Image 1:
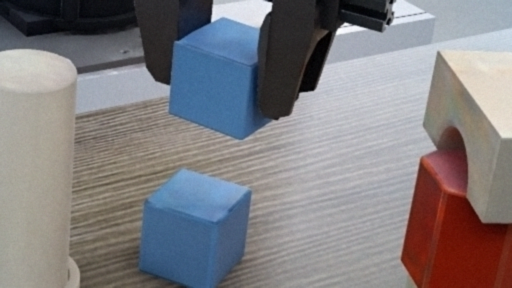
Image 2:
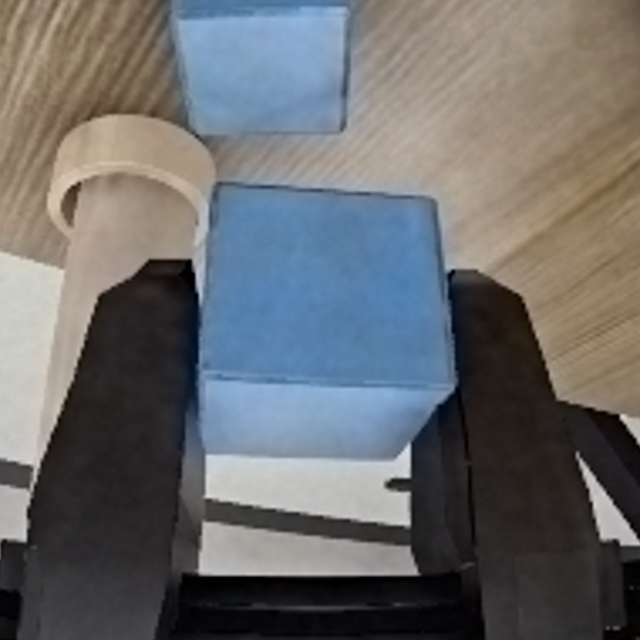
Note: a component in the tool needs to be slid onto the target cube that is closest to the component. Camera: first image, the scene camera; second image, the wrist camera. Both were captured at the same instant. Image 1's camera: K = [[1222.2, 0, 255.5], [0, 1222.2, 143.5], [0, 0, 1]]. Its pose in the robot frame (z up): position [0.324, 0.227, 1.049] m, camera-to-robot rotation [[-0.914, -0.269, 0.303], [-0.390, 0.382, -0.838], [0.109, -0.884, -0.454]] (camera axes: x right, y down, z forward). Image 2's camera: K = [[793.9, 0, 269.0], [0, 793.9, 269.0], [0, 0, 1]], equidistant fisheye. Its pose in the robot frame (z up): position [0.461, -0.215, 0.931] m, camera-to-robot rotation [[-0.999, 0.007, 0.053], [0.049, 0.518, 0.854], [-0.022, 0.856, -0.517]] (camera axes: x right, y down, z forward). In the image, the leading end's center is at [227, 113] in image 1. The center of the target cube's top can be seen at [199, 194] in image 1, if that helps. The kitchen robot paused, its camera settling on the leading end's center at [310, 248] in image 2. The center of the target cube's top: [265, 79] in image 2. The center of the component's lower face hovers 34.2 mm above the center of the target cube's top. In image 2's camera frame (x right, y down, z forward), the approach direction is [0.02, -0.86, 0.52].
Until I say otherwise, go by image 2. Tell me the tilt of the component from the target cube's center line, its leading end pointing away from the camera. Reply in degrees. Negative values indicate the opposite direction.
-1

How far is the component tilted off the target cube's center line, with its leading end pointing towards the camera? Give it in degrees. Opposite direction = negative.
1

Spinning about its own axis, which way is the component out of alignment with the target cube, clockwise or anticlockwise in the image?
It's out clockwise.

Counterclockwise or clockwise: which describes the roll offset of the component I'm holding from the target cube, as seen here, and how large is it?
Clockwise, 8°.

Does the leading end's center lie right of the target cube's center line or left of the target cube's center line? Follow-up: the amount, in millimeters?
Right, 7 mm

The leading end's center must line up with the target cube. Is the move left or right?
Left

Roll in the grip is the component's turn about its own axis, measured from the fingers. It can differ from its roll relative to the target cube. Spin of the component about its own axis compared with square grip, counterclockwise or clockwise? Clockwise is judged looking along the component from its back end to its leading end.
Clockwise

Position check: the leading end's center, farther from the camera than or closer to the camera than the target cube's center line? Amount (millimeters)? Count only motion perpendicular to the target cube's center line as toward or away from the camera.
Closer, 1 mm
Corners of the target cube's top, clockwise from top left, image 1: [142, 201], [181, 165], [253, 188], [218, 225]
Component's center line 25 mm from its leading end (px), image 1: [235, 45]
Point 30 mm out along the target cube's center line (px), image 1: [206, 118]
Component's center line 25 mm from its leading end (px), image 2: [312, 414]
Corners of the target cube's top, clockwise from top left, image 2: [167, 13], [354, 8], [349, 137], [191, 139]
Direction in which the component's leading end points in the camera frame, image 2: [0.02, -0.86, 0.51]
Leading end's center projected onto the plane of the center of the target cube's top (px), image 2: [309, 77]
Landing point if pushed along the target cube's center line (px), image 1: [218, 200]
